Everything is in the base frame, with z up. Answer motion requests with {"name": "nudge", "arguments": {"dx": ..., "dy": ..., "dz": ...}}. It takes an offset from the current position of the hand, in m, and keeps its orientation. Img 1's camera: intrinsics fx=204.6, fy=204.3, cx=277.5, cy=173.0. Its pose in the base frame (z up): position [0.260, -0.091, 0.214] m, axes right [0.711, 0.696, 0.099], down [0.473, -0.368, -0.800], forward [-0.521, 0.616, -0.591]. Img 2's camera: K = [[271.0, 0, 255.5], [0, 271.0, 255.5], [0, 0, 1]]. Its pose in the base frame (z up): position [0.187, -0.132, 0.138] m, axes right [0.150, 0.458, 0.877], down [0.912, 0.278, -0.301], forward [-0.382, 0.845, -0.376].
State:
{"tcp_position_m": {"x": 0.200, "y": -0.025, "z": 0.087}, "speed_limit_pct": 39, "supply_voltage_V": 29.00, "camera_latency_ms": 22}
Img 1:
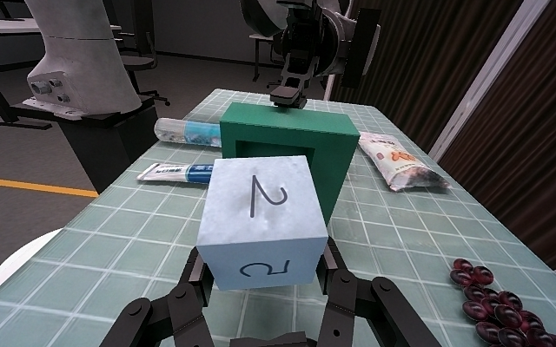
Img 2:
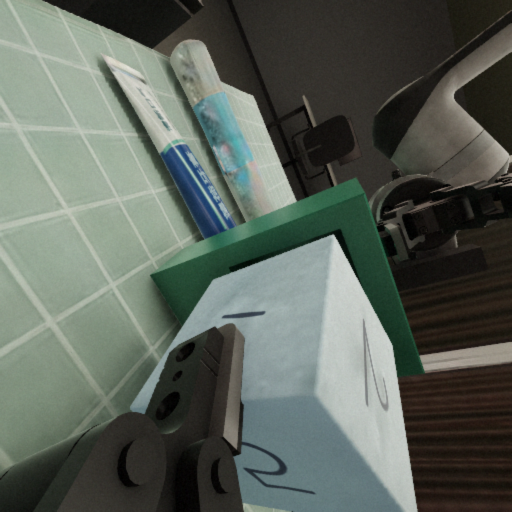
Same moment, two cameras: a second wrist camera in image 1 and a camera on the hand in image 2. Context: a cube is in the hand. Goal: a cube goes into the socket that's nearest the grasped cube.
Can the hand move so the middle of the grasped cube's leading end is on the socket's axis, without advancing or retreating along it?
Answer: {"name": "nudge", "arguments": {"dx": 0.006, "dy": 0.005, "dz": -0.003}}

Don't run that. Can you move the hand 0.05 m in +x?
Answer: {"name": "nudge", "arguments": {"dx": 0.050, "dy": 0.000, "dz": 0.000}}

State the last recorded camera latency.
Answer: 22 ms
